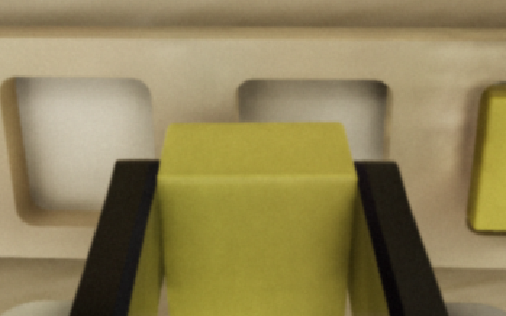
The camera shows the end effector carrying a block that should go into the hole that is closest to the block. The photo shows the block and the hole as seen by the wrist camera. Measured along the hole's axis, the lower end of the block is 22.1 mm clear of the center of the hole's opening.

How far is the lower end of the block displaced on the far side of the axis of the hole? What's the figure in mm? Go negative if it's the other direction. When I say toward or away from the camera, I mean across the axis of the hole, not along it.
-2.6
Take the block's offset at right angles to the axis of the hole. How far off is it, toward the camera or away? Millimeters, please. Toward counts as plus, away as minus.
+2.6 mm
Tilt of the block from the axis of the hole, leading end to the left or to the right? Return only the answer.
left
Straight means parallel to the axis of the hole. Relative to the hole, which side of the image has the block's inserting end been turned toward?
Left
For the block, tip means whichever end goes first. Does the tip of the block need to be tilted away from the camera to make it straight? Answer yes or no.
yes
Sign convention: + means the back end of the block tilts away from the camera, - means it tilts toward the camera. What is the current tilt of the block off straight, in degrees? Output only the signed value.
+10
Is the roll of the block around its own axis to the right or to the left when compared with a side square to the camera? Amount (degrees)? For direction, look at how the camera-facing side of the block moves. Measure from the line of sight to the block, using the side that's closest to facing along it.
right, 1°
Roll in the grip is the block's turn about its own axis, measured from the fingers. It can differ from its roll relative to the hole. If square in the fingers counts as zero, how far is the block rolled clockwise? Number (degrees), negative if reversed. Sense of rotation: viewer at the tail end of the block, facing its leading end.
-1
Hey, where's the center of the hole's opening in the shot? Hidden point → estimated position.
(311, 159)
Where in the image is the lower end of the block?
(255, 191)
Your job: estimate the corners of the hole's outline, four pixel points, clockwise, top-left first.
(233, 78), (394, 79), (384, 234), (236, 231)
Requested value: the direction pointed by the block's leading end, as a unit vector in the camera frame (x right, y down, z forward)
[-0.01, -0.49, 0.87]
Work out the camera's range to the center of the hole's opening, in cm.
13.8 cm
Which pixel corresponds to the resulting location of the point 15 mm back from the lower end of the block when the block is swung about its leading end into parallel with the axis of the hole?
(250, 231)
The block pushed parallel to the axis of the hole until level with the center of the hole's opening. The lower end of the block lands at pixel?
(261, 146)
